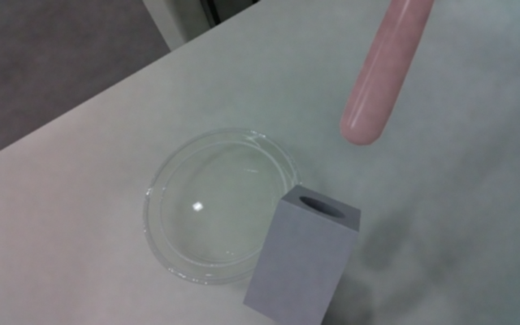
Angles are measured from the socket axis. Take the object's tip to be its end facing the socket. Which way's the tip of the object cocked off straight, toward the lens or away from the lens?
Toward
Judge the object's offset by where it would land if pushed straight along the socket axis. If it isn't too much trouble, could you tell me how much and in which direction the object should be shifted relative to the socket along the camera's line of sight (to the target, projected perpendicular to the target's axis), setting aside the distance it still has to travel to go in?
6 mm toward the camera
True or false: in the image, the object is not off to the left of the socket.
True
